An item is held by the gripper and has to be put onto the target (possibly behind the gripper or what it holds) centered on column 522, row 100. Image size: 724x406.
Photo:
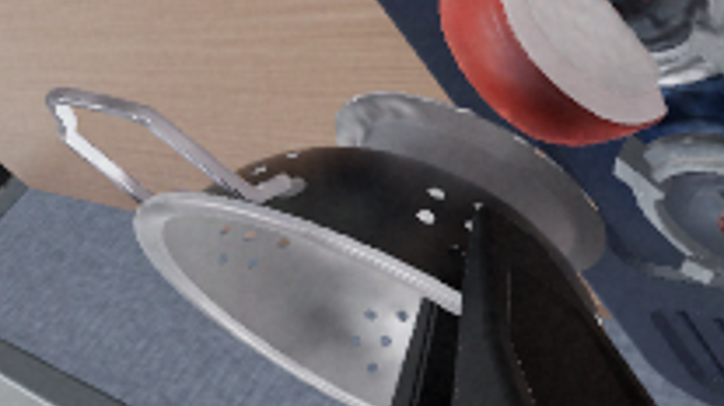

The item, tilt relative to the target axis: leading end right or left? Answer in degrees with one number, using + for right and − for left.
-4.3
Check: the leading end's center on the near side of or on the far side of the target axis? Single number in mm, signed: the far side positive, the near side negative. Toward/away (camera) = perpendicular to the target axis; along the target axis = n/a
-3
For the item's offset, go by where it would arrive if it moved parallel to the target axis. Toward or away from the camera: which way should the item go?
Away from the camera
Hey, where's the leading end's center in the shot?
[467, 187]
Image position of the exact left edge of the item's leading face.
[336, 116]
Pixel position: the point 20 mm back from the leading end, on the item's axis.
[423, 272]
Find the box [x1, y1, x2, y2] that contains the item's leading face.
[336, 90, 607, 269]
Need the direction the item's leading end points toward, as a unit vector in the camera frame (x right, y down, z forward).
[0.39, -0.74, 0.55]
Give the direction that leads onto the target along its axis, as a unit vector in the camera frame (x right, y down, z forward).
[0.46, -0.71, 0.53]
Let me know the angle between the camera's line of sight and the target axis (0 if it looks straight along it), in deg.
60.0°
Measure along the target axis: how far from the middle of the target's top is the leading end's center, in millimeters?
25 mm
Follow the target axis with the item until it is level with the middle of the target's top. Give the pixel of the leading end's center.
[525, 95]
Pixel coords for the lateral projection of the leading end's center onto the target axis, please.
[465, 191]
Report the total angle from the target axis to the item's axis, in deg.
4.4°
